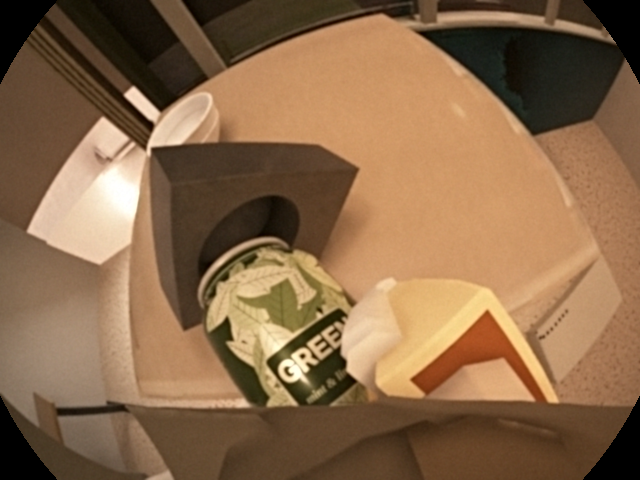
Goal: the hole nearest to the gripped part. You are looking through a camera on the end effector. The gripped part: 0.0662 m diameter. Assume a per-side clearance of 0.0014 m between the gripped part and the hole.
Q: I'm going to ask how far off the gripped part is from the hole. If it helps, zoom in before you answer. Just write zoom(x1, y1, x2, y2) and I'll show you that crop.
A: zoom(30, 110, 400, 480)
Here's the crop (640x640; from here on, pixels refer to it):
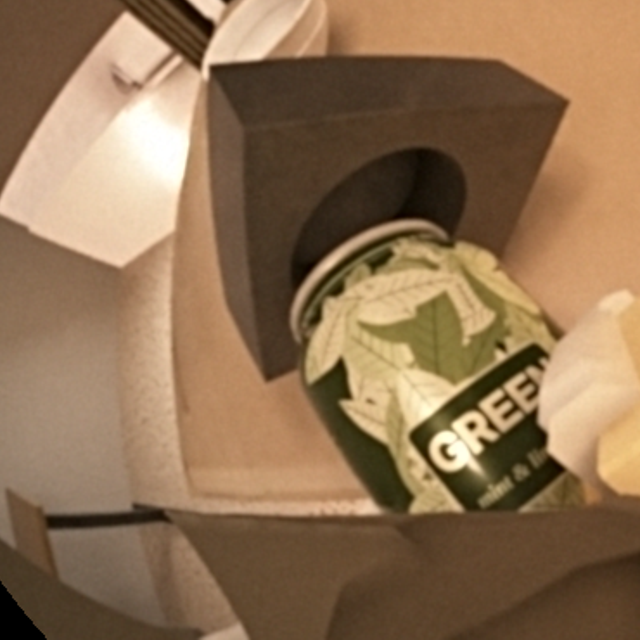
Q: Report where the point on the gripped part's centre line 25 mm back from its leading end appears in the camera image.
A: (420, 354)
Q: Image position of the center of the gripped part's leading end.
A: (373, 290)
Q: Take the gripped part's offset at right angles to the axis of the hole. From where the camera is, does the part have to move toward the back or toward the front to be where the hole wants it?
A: back
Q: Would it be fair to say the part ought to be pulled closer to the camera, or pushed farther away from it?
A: pushed
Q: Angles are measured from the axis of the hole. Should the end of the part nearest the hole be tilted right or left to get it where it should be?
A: left
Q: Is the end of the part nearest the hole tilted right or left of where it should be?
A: right
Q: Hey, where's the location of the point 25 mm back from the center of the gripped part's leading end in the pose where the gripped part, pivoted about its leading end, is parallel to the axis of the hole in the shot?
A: (424, 351)
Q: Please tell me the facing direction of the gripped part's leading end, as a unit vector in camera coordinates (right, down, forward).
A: [-0.64, -0.63, 0.44]
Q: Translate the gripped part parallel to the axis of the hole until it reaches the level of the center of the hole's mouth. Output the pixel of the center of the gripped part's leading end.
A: (350, 261)
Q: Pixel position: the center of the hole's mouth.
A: (386, 240)
